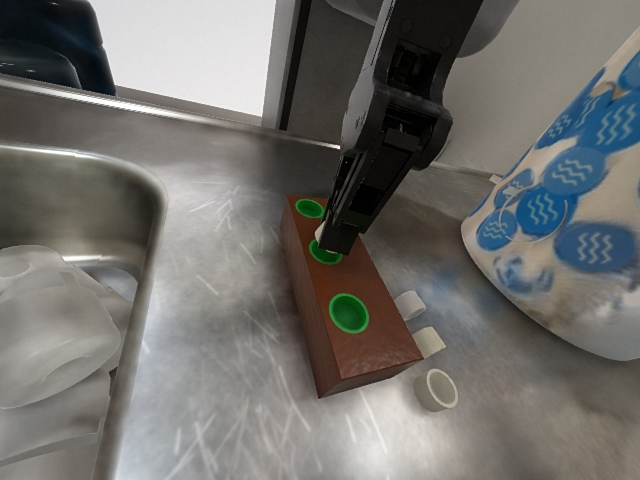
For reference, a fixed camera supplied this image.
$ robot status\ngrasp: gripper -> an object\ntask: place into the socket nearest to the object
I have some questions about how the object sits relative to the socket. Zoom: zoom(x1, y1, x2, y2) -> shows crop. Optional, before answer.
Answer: zoom(280, 200, 380, 300)
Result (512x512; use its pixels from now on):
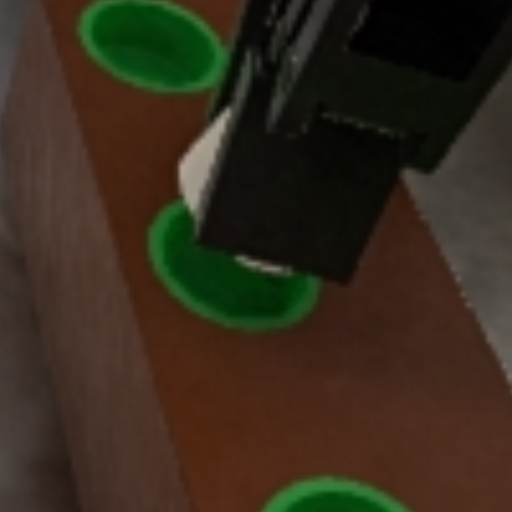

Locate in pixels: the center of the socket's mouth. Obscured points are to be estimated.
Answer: [235, 259]

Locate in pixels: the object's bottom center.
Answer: [236, 216]

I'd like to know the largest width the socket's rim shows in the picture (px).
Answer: 153 px

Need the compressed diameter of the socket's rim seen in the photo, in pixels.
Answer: 105 px

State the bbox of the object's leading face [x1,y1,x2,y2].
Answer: [174, 158, 297, 277]

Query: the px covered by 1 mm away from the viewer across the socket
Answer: 5.5

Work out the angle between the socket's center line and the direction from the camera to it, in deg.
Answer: 47 deg

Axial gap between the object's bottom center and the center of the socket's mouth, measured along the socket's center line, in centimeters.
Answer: 0.88 cm

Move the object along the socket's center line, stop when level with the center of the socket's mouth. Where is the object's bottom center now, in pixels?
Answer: [214, 264]

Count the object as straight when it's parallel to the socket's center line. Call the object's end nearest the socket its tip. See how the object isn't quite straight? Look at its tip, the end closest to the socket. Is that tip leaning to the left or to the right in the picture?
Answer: Left

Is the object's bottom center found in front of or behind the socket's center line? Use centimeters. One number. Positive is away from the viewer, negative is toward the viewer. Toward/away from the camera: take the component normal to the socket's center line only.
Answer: -0.25

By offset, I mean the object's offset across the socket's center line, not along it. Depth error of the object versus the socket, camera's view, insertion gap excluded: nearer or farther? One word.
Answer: nearer

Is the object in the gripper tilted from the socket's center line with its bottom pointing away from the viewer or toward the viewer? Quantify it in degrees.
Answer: Toward, 14 deg
